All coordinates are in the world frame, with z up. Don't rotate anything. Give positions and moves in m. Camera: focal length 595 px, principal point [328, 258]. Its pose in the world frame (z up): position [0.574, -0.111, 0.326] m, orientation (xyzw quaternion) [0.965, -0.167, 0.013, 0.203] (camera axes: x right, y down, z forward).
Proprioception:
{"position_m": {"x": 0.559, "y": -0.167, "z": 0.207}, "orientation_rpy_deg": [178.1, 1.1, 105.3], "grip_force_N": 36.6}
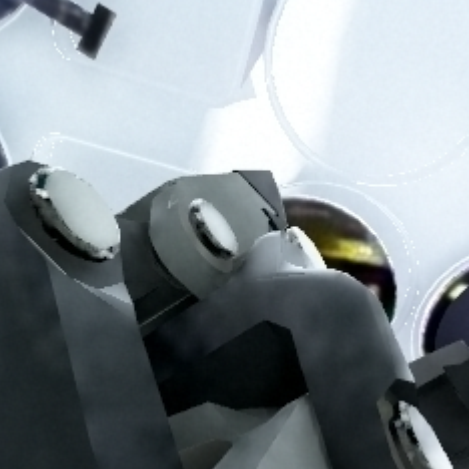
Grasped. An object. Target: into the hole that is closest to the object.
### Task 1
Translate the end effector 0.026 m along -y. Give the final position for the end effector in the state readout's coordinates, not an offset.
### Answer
{"x": 0.559, "y": -0.193, "z": 0.207}

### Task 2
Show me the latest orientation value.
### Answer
[178.1, 1.1, 105.3]
